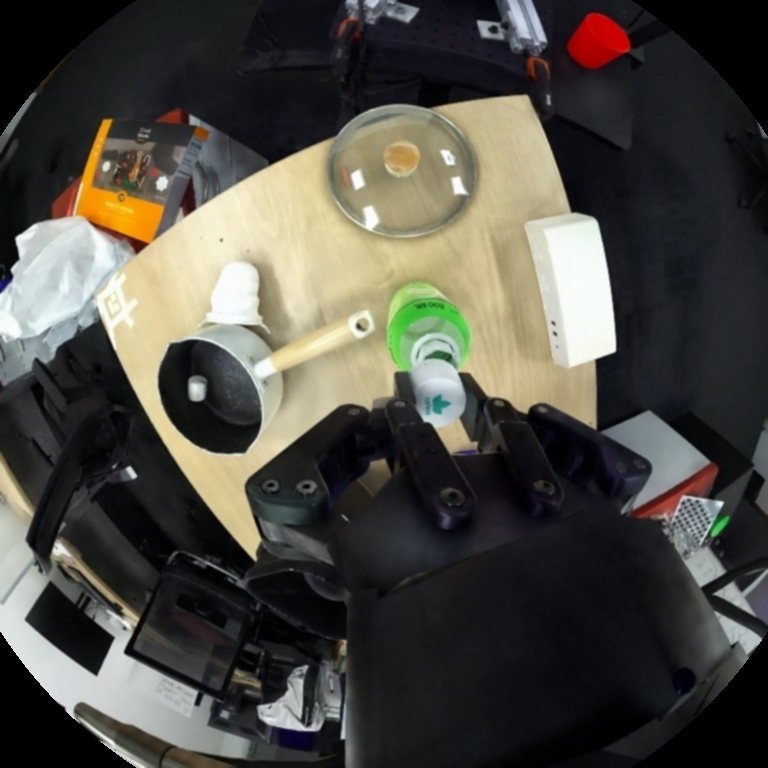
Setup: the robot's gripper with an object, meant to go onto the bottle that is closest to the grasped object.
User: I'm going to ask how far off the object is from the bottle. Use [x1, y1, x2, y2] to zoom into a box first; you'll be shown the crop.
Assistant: [370, 310, 480, 420]
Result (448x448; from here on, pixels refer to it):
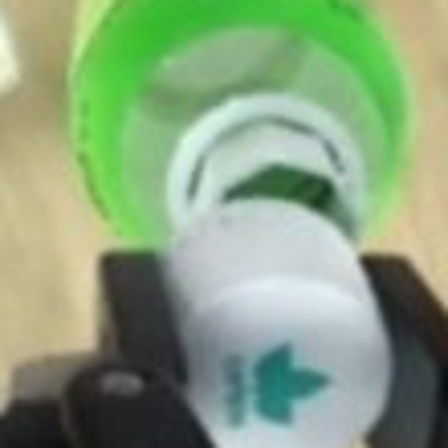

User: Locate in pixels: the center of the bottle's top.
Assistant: [281, 233]

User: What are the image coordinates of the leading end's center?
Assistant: [252, 297]

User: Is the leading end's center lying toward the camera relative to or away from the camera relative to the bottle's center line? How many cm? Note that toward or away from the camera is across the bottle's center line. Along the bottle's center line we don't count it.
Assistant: 0.06 cm away

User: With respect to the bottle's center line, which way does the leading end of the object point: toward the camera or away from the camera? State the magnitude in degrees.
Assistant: 8.7° toward

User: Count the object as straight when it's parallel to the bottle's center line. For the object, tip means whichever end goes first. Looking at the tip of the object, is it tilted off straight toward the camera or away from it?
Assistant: Toward

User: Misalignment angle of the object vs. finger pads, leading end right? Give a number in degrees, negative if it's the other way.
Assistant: 0.6

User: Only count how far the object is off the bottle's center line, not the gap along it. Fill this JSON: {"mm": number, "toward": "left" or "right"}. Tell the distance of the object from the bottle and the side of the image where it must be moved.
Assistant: {"mm": 6.4, "toward": "right"}

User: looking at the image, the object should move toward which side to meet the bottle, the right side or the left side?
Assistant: the right side

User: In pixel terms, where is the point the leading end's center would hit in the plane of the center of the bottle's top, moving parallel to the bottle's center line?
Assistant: [240, 249]

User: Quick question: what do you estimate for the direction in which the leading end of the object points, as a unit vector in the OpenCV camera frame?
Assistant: [-0.01, -0.52, 0.85]

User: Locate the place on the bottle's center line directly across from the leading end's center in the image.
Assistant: [297, 279]

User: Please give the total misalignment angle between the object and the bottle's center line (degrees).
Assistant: 8.7
